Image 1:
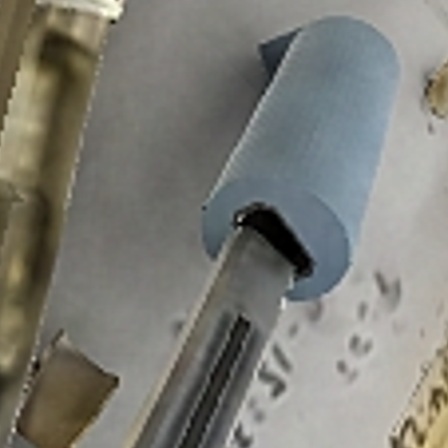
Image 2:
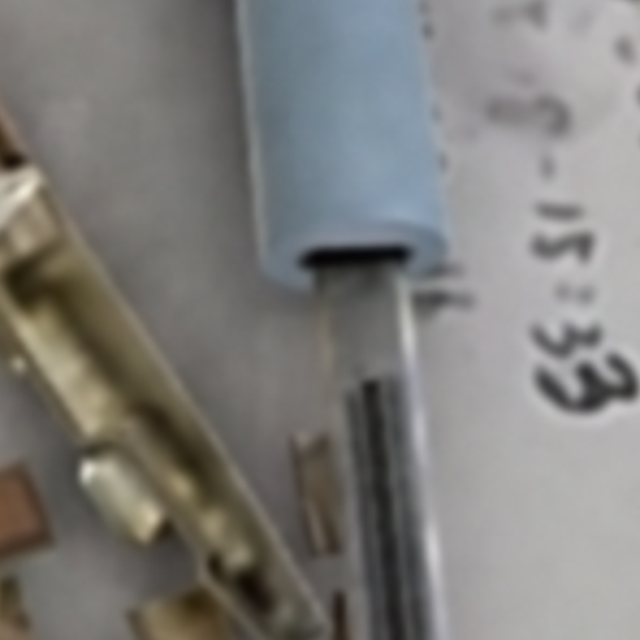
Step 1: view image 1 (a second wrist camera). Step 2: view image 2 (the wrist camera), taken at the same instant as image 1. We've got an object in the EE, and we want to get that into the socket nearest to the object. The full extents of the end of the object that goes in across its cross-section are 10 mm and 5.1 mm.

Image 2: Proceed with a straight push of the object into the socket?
No. Turn the object 11° clockwise, as seen from its back end. Shift the object 2.2 mm nearer to the camera. Then slide it straight in.
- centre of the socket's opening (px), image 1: (274, 243)
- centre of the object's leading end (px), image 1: (261, 256)
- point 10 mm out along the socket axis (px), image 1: (252, 295)
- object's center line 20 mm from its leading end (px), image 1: (212, 369)
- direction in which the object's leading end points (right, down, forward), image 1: [0.40, -0.63, 0.67]
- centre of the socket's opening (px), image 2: (355, 257)
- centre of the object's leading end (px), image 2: (359, 273)
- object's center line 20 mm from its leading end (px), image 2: (378, 448)
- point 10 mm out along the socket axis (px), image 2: (365, 343)
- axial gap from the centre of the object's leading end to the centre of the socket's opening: 1.0 mm
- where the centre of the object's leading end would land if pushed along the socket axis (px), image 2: (358, 265)
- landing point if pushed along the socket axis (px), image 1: (263, 251)
